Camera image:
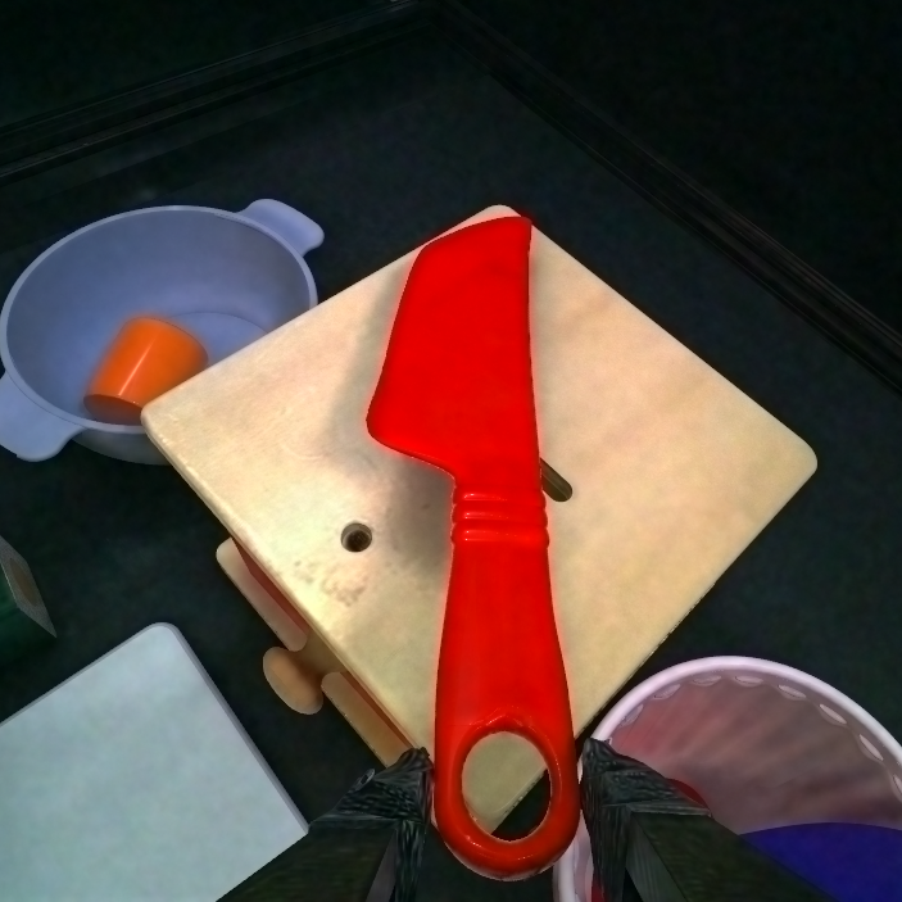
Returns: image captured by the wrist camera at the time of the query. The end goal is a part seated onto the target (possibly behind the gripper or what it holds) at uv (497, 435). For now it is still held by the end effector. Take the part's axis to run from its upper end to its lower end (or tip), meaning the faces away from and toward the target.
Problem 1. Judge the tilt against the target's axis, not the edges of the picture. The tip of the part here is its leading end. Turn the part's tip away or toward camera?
away

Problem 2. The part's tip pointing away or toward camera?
toward

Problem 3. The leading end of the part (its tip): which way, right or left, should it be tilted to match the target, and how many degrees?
Left, 2°

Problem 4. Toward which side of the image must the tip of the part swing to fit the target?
Left

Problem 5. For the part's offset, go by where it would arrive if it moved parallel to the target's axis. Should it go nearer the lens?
No

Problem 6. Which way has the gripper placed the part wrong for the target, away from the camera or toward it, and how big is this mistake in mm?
Toward the camera, 18.9 mm.

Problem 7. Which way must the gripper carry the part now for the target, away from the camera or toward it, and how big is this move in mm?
Away from the camera, 18.9 mm.
